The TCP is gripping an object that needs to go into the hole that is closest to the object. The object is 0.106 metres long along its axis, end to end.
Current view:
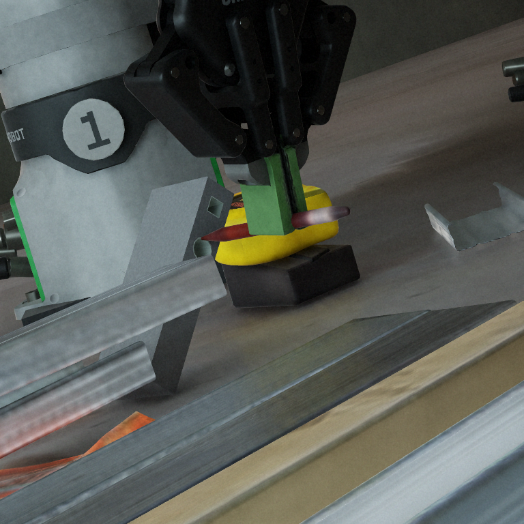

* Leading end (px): x=201, y=238
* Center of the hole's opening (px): x=202, y=249
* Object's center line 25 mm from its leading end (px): x=234, y=232
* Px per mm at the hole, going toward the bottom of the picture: 2.0
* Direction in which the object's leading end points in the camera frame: [-0.65, 0.11, 0.75]

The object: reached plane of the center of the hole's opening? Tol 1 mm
Yes
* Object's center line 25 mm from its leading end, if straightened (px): x=234, y=232
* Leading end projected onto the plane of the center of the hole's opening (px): x=201, y=238

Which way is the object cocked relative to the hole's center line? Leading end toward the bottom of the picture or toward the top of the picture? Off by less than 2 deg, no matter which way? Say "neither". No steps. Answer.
neither

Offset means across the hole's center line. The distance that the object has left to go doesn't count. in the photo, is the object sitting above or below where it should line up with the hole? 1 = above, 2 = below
1
